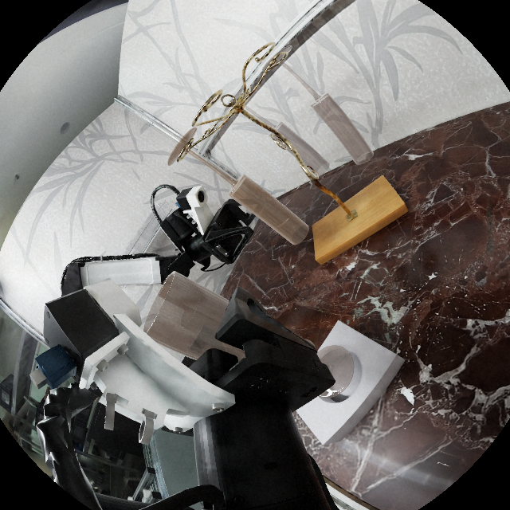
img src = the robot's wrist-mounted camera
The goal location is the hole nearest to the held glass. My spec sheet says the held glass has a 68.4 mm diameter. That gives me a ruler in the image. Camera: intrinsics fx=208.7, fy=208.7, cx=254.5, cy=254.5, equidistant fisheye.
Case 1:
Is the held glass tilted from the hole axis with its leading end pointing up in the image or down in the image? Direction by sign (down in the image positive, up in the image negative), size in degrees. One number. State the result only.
-1
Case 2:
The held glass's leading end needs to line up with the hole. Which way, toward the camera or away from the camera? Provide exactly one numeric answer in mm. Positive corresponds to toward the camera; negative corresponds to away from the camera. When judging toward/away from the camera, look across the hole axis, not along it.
4.9
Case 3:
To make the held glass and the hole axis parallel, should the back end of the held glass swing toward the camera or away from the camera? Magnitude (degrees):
Away, 1 degree
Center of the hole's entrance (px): (335,375)
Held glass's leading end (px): (329,371)
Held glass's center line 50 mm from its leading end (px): (305,364)
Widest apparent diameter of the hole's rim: 57 px
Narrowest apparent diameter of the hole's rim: 47 px
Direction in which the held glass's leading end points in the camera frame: [0.76, 0.52, 0.40]
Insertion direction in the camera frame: [0.76, 0.52, 0.38]
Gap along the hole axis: 9.5 mm
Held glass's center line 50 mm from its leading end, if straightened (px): (305,363)
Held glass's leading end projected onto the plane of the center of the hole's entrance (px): (333,372)
